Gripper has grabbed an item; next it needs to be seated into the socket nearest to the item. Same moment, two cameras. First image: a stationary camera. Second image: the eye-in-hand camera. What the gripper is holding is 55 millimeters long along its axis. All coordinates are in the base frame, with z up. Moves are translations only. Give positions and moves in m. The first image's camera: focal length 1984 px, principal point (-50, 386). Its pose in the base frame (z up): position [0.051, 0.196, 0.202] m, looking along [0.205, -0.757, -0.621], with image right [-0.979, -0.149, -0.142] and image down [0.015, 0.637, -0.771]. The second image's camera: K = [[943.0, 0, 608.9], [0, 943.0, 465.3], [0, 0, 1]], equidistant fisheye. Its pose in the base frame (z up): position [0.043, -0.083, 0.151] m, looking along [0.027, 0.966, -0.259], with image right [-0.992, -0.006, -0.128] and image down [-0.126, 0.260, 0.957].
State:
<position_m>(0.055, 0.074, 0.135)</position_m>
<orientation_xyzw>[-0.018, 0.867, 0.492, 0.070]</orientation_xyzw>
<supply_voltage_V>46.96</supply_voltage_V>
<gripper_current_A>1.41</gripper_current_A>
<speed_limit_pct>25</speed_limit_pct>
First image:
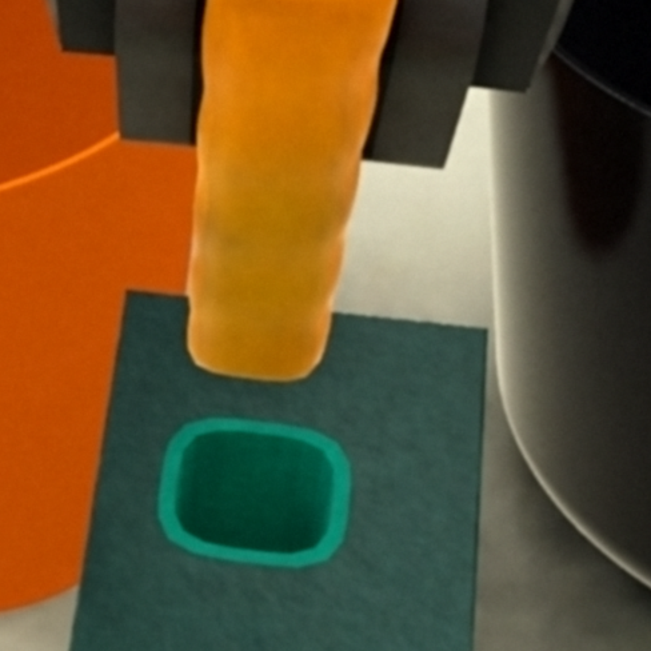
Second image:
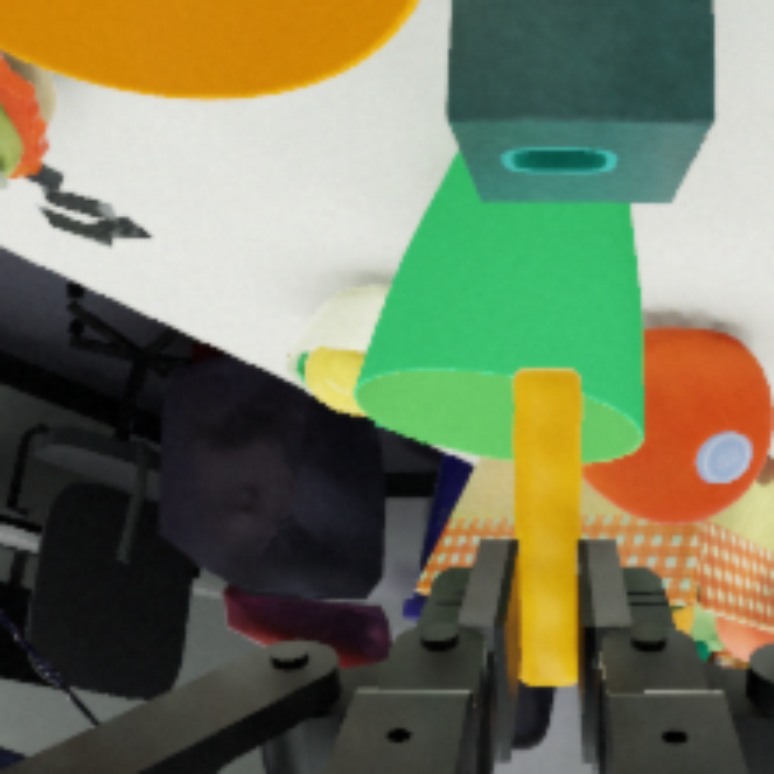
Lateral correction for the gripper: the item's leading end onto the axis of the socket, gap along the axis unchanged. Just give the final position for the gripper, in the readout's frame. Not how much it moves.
(0.053, 0.070, 0.136)
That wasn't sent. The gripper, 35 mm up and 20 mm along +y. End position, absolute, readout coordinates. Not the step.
(0.055, 0.094, 0.170)
